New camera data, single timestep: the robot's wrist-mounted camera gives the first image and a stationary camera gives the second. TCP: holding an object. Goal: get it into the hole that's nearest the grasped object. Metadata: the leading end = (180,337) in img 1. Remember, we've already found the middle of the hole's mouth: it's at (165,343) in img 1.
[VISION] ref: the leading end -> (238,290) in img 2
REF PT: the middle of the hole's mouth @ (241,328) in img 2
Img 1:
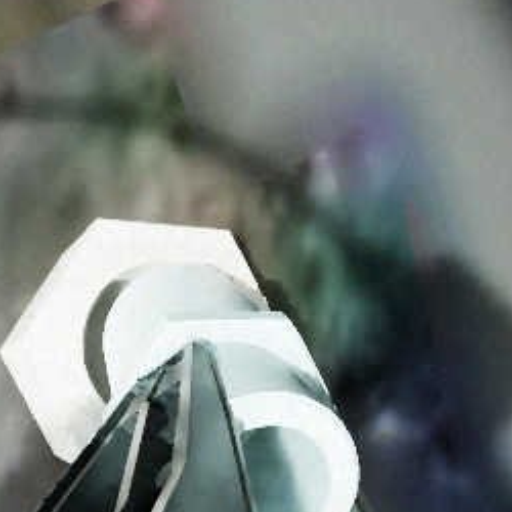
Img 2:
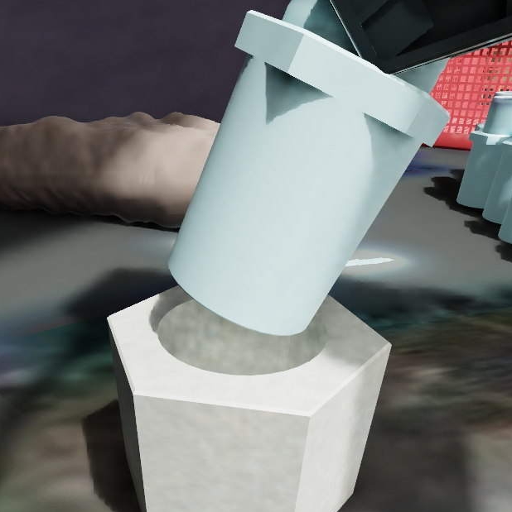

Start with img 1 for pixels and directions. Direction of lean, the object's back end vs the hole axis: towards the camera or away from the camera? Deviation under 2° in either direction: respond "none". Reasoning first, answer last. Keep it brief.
Leading end at (180,337)
50 mm back along its center line: (241,450)
If it were straight, that would be at (298,314)
The difference has a component of 68.3 px towards the camera
At about 6.56 px/mm, that's 68.3 / 6.56 = 10.4 mm
Its back end leans asin(10.4 / 50) = 12° that way, so its leading end points away from the camera
Answer: towards
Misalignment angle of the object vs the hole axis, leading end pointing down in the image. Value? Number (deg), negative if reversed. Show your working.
Leading end at (180,337)
50 mm back along its center line: (241,450)
If it were straight, that would be at (298,314)
The difference has a component of 122.8 px down in the image
At about 7.38 px/mm, that's 122.8 / 7.38 = 16.6 mm
Its back end leans asin(16.6 / 50) = 19° that way, so its leading end points up in the image
Answer: -19
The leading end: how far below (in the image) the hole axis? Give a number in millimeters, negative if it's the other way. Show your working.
Leading end at (180,337), hole at (165,343)
Gap along the axis ≈ 8.7 mm
Pushed straight in, it lands at (166,340)
Its miss has a component of 3.1 px up in the image
Scale that way ≈ 4.64 px/mm
Offset = 3.1 / 4.64 = 0.7 mm
Answer: -0.7
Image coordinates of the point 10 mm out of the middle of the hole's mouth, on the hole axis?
(180,341)
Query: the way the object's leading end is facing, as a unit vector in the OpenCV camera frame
[-0.22, -0.21, 0.95]
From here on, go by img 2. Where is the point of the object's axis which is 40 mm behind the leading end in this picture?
(348,72)
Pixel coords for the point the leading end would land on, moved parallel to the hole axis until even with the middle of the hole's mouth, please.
(237,328)
